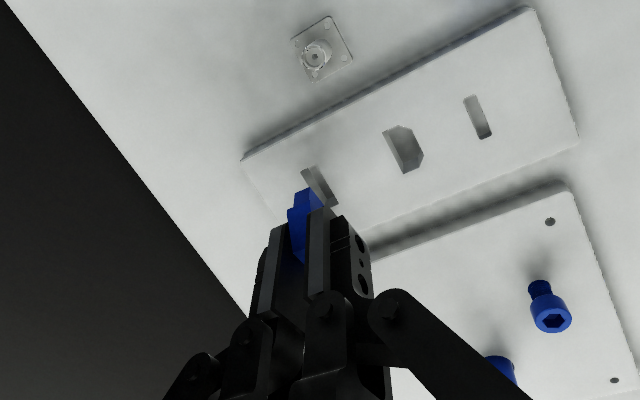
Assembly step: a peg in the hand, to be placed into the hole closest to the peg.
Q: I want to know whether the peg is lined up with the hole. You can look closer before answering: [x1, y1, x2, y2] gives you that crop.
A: [260, 130, 380, 250]
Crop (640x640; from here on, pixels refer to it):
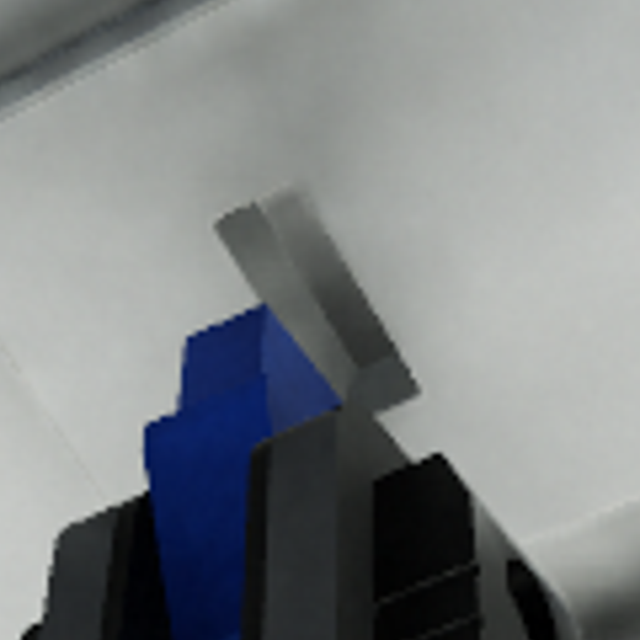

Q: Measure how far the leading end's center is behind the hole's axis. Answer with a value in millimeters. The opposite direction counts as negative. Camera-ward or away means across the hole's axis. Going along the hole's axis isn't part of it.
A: 2.8

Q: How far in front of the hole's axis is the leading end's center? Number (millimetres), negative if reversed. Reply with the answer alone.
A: -2.8

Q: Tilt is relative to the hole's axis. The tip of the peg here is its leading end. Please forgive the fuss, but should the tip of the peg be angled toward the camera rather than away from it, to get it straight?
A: No

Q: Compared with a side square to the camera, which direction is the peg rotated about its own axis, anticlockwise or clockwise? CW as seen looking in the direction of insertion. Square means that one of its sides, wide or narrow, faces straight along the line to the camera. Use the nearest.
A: anticlockwise

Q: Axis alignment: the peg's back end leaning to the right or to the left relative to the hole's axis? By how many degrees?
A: 11.5 degrees right

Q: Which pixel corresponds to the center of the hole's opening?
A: [317, 309]

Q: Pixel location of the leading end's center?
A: [292, 404]

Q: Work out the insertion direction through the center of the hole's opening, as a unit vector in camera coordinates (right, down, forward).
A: [0.16, -0.45, 0.88]

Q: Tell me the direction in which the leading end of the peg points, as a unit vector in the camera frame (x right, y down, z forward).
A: [0.03, -0.67, 0.74]

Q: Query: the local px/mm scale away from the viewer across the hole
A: 11.8

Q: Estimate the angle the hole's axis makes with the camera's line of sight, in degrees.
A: 27.2

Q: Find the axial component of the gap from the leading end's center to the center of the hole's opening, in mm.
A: 10.2

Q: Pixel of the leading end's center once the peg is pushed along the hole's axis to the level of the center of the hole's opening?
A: [315, 342]
